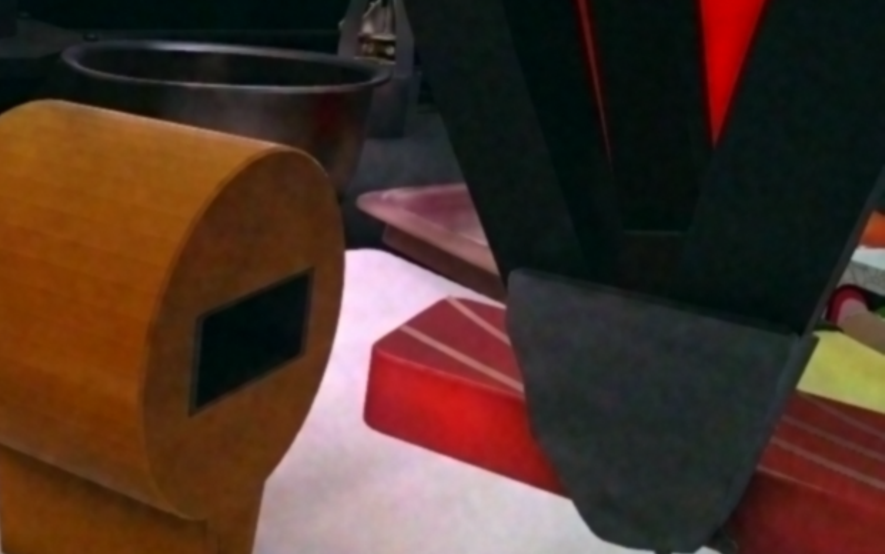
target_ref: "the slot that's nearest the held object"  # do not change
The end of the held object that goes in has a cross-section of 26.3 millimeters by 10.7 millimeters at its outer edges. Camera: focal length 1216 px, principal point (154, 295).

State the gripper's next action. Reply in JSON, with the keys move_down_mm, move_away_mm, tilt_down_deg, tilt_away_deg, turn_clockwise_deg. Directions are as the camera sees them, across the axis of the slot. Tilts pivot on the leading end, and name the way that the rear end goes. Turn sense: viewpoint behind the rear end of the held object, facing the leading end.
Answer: {"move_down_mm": 3.5, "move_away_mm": -0.4, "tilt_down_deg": -1, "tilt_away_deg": 0, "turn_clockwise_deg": 3}
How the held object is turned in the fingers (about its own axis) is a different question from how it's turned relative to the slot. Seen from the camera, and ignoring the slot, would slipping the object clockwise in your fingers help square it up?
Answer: Yes
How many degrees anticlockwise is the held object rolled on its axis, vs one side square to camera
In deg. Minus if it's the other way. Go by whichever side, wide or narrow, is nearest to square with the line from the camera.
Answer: 25
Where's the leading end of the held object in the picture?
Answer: (402, 354)
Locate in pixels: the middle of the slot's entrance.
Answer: (255, 337)
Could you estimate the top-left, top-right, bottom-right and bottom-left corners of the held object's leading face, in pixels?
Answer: (364, 345), (445, 293), (435, 362), (354, 422)
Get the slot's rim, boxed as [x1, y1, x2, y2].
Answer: [195, 272, 309, 409]
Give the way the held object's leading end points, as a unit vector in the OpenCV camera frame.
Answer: [-0.81, -0.26, 0.53]
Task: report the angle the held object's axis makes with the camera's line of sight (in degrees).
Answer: 70
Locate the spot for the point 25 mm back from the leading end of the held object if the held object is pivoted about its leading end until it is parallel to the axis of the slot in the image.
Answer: (590, 409)
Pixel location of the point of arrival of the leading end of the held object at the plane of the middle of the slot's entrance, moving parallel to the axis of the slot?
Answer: (263, 314)
